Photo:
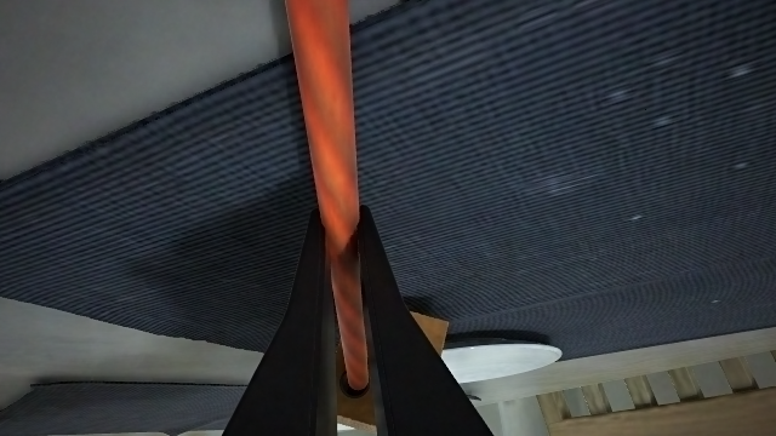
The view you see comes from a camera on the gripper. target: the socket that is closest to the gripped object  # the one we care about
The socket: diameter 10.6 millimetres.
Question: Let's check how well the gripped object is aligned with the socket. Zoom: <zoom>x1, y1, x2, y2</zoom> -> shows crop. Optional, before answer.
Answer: <zoom>300, 306, 430, 436</zoom>
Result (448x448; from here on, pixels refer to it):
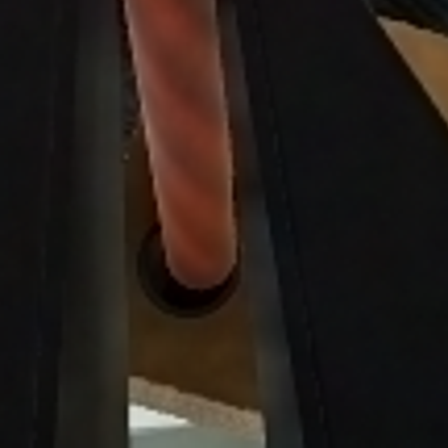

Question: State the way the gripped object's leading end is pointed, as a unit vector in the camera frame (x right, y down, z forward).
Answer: [-0.01, 0.53, 0.85]

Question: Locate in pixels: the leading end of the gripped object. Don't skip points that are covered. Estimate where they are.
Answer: (201, 255)

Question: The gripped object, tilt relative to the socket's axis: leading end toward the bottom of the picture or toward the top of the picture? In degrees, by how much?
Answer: down, 7 degrees

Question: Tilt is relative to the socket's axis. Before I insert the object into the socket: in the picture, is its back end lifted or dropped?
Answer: Lifted

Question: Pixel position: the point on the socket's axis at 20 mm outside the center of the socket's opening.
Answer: (183, 236)

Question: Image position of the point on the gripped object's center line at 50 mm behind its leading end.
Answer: (185, 109)

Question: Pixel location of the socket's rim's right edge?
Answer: (233, 263)

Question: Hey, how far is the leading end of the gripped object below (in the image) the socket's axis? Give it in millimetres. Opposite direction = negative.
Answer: 0

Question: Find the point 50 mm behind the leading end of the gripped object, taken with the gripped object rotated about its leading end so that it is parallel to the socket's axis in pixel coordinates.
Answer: (187, 174)

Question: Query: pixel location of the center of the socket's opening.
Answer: (189, 263)

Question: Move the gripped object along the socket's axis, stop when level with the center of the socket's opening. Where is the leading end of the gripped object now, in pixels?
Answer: (201, 259)

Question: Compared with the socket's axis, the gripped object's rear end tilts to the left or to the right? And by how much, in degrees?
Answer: 0 degrees

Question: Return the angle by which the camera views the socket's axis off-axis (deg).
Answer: 8 degrees
